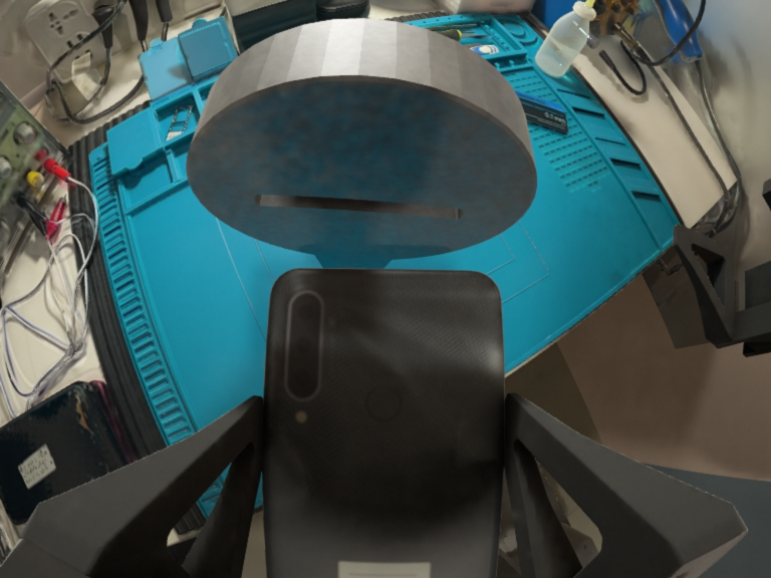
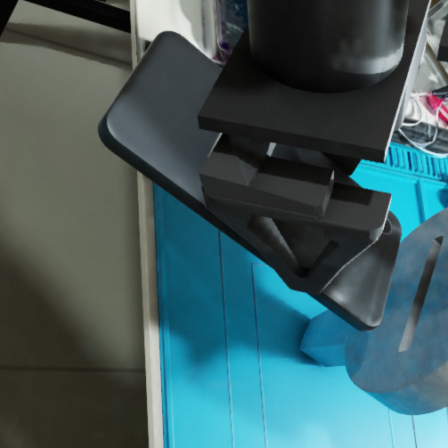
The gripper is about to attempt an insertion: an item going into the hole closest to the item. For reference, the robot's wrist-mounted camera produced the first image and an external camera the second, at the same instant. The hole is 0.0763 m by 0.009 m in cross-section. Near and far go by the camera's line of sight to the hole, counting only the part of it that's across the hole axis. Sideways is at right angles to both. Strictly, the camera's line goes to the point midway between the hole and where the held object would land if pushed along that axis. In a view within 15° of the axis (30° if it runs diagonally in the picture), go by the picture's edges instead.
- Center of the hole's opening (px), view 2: (422, 291)
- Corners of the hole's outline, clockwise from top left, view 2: (433, 239), (444, 234), (409, 349), (397, 352)
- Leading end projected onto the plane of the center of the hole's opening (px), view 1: (388, 203)
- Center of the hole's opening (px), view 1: (359, 205)
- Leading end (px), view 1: (386, 270)
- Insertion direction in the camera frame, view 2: [0.74, 0.55, 0.39]
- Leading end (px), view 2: (388, 278)
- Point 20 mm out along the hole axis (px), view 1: (356, 258)

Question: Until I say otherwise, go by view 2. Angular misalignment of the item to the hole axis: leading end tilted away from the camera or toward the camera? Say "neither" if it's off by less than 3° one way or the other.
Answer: neither
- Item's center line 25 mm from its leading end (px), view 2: (353, 250)

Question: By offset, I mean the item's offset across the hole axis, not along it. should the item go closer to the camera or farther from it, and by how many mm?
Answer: farther from the camera, 8.9 mm

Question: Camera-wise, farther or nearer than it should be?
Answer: Nearer

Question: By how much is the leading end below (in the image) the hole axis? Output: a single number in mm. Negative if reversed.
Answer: 5.5

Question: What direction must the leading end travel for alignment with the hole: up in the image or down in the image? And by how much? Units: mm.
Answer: 5.5 mm up
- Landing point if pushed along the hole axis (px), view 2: (422, 304)
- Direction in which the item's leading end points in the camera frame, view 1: [0.02, -0.96, 0.26]

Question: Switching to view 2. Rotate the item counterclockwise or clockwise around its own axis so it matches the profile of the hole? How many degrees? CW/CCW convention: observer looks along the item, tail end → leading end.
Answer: 7° clockwise

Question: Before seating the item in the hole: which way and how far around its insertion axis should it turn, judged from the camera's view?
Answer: clockwise 7°
